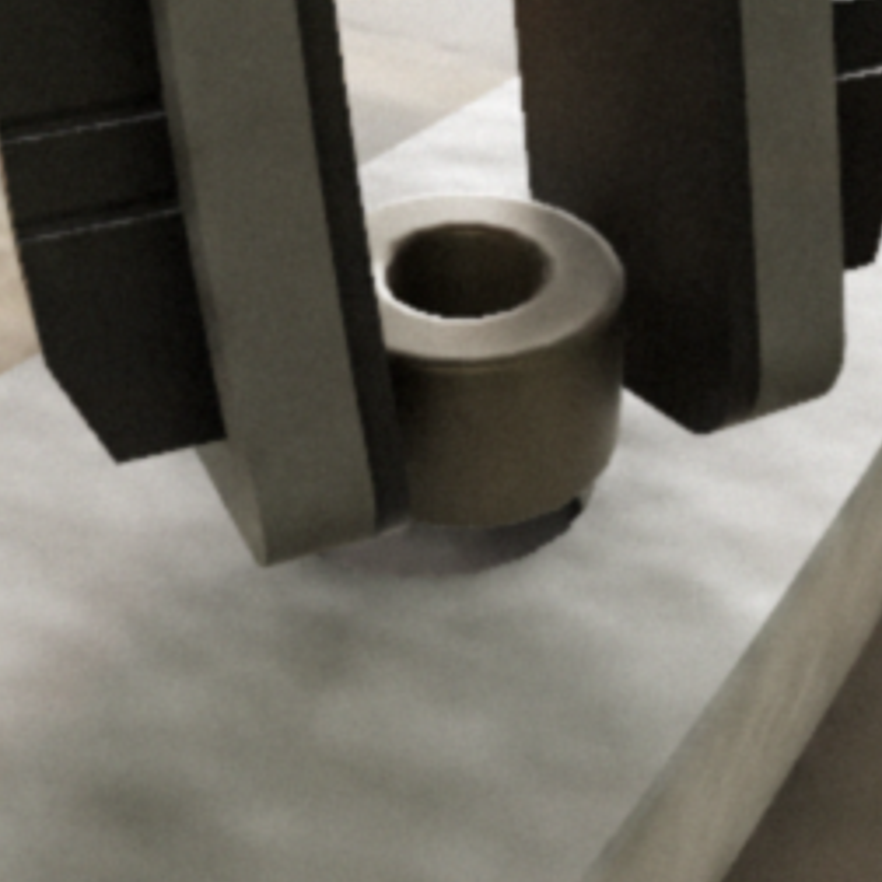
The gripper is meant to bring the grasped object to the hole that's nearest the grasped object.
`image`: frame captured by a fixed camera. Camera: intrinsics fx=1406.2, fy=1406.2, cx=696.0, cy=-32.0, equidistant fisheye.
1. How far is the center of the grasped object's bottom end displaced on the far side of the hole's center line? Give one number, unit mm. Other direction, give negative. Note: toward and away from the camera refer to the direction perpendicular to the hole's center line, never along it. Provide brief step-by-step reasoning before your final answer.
Bottom at (466, 429), hole at (419, 454)
Gap along the axis ≈ 2.9 mm
Pushed straight in, it lands at (466, 468)
Its miss has a component of 14.4 px toward the camera
Scale that way ≈ 11.06 px/mm
Offset = 14.4 / 11.06 = 1.3 mm
Answer: -1.3
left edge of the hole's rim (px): (240, 448)
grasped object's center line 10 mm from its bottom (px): (462, 280)
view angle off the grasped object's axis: 50°
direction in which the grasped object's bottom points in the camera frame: [-0.07, 0.93, 0.35]
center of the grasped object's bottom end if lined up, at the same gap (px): (418, 414)
